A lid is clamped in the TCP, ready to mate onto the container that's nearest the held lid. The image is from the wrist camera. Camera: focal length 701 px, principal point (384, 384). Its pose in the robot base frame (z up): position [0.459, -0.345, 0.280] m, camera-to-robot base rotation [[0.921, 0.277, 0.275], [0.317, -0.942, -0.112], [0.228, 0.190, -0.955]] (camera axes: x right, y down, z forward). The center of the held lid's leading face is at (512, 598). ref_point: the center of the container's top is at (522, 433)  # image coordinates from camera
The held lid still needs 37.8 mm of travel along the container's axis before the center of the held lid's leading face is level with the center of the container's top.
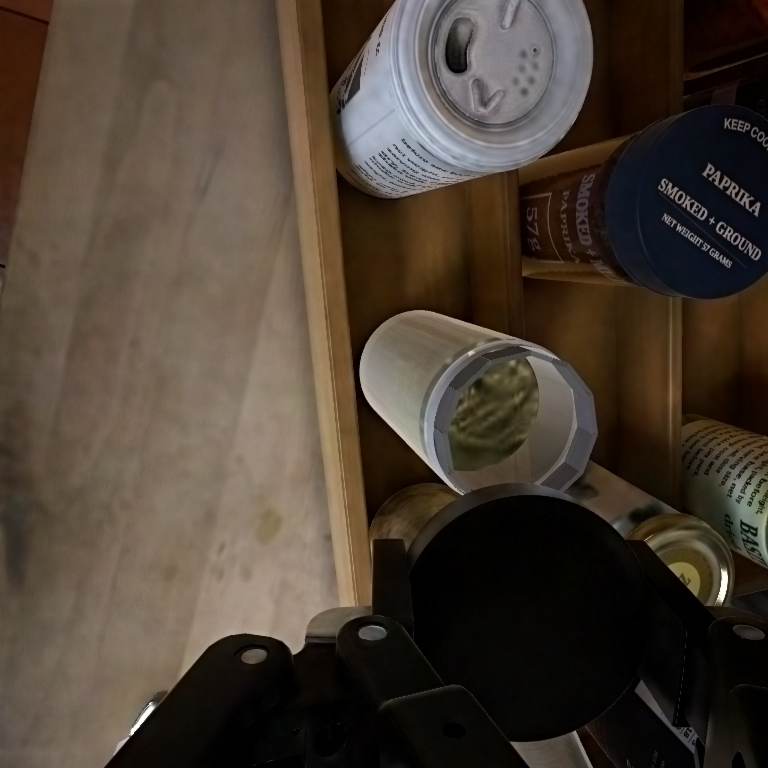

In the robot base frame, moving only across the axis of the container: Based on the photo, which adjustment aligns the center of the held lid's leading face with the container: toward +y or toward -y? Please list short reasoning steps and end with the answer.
Move to the right ≈ 18.0 mm, along [0.95, 0.33, 0.00]
Move toward the bottom of the picture ≈ -25.5 mm, along [0.33, -0.95, 0.00]
y: 18.0 × 0.33 + -25.5 × -0.95 = 30.2 mm
Final answer: +y

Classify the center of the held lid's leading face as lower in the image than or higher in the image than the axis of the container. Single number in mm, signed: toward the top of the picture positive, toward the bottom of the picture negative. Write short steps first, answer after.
Leading end at (512, 598), container at (522, 433)
Gap along the axis ≈ 37.8 mm
Pushed straight on, it lands at (455, 529)
Its miss has a component of 91.2 px toward the bottom of the picture
Scale that way ≈ 3.58 px/mm
Offset = 91.2 / 3.58 = 25.5 mm
Final answer: -25.5

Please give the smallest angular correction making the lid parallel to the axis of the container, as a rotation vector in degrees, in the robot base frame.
[4, 13, 0]

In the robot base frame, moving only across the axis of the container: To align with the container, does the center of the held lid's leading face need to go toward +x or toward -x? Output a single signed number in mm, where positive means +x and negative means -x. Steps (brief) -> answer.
Move to the right ≈ 18.0 mm, along [0.95, 0.33, 0.00]
Move toward the bottom of the picture ≈ -25.5 mm, along [0.33, -0.95, 0.00]
x: 18.0 × 0.95 + -25.5 × 0.33 = 8.7 mm
Final answer: +8.7

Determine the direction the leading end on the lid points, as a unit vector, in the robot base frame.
[0.22, -0.06, -0.97]

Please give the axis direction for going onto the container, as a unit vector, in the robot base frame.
[0.00, 0.00, -1.00]

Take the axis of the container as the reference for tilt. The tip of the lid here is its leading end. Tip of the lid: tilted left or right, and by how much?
Right by 11°

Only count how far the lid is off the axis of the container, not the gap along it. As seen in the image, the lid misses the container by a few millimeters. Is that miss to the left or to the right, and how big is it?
To the left, 18.0 mm

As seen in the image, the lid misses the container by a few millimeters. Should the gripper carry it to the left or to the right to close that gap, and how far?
To the right, 18.0 mm

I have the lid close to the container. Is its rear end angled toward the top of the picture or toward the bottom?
Top

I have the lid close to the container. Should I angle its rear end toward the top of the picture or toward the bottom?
Bottom
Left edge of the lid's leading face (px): (395, 603)
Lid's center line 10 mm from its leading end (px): (524, 616)
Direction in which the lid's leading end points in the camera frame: [-0.04, -0.07, 1.00]
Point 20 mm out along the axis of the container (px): (556, 455)
